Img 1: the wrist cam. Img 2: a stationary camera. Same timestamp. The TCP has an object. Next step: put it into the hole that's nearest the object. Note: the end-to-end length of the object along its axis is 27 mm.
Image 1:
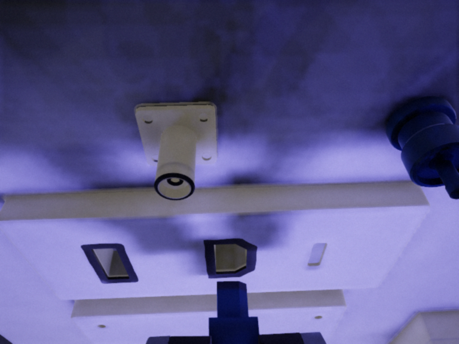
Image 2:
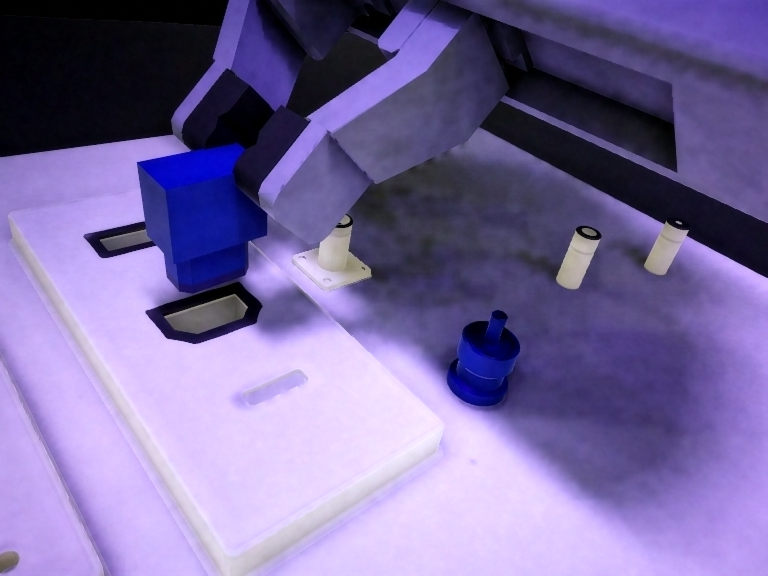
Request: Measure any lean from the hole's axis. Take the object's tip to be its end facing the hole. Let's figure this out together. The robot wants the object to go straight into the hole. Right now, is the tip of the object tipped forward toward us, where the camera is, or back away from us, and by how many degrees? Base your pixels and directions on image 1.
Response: Forward toward us, 3 degrees.

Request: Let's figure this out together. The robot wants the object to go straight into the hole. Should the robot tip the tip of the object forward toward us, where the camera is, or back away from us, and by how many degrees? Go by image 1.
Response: Back away from us, 3 degrees.

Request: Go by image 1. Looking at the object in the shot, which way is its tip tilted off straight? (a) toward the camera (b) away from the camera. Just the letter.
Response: a
